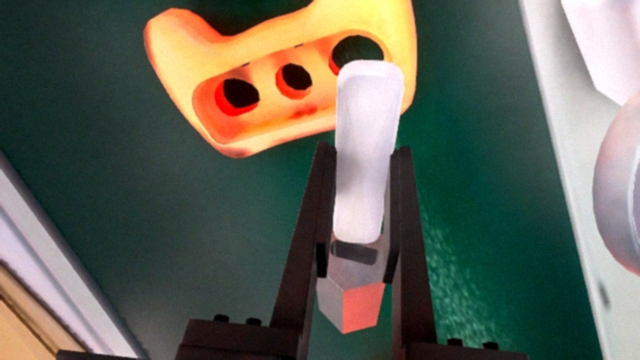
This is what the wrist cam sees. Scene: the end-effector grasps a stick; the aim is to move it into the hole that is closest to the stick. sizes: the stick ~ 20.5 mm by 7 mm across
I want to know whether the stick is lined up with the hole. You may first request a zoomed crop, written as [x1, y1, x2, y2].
[250, 100, 470, 320]
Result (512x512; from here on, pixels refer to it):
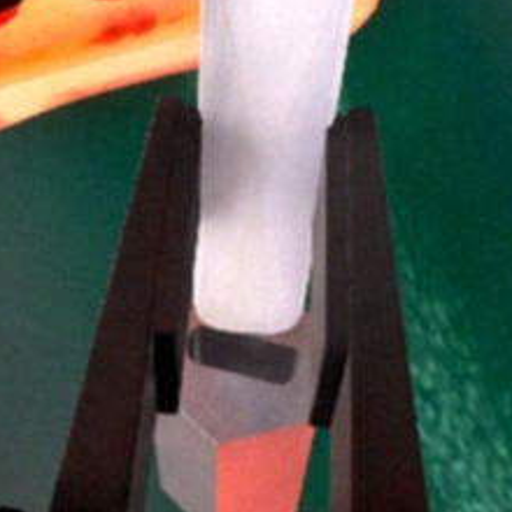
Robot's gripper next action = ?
Tilt the stick's back end 7° toward the camera, pivoting on its leading end. Roll it 11° clockwise, as seen from its back end. Move the stick 2.6 mm toward the camera. Then push it straight in.
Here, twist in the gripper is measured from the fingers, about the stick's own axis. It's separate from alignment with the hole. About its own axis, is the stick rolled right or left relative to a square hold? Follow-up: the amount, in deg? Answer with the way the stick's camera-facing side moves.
1° right
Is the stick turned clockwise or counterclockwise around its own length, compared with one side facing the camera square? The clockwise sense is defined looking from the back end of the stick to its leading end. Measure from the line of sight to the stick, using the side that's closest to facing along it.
counterclockwise
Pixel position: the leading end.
(246, 322)
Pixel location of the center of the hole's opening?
(242, 354)
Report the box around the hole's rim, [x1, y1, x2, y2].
[187, 325, 298, 384]
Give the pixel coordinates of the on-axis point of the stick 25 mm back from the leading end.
(254, 238)
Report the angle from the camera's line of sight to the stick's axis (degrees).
35
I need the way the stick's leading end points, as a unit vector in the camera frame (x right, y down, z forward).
[0.01, 0.69, 0.73]
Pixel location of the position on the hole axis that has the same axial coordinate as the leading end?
(243, 334)
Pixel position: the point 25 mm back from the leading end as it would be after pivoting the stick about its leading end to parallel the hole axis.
(250, 253)
